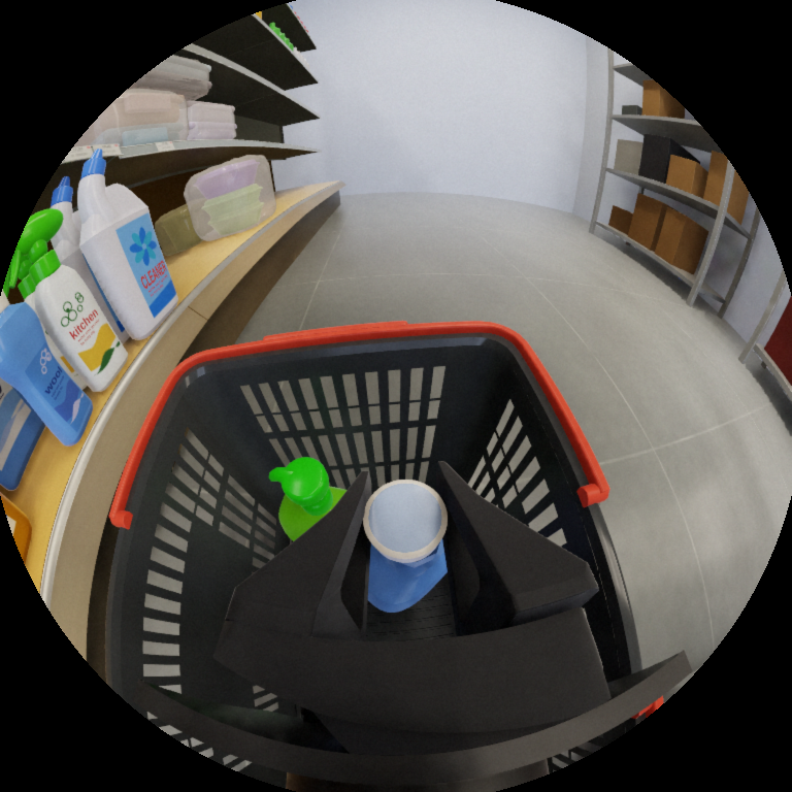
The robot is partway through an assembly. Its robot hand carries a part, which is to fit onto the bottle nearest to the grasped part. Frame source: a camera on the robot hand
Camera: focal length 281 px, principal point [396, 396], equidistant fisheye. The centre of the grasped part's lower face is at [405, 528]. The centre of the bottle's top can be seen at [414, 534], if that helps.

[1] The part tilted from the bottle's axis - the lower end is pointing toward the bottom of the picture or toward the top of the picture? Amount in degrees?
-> Up, 5 degrees
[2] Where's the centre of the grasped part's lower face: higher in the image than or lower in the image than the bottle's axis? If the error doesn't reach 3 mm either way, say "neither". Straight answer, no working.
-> neither
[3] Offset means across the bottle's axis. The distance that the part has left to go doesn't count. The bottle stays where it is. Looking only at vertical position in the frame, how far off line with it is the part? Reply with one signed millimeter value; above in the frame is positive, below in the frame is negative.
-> +2 mm
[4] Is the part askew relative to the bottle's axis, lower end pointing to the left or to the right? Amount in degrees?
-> Right, 1 degree
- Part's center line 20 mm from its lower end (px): [405, 517]
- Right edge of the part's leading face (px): [441, 527]
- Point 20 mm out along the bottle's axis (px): [416, 521]
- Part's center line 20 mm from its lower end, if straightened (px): [406, 513]
